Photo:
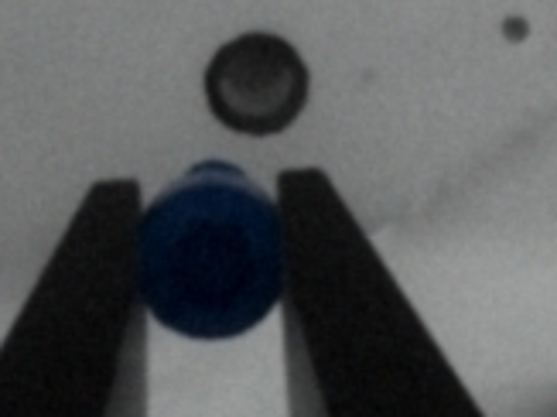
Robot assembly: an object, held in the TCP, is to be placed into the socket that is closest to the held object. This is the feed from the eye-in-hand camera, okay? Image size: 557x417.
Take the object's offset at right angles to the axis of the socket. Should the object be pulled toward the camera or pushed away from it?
pulled
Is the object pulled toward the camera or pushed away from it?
pushed
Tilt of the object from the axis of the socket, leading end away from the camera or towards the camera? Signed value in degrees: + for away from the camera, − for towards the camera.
14
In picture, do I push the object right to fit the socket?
Yes
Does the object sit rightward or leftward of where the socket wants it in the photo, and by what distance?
Leftward, 6.0 mm
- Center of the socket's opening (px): (256, 84)
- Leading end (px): (213, 200)
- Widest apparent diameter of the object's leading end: 84 px
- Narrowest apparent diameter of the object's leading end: 80 px
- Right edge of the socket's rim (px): (293, 80)
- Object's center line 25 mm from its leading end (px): (213, 251)
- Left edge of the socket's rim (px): (220, 88)
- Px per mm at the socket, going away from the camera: 7.9
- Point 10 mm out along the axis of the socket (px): (261, 115)
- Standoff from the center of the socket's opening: 28.2 mm
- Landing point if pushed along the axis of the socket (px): (208, 101)
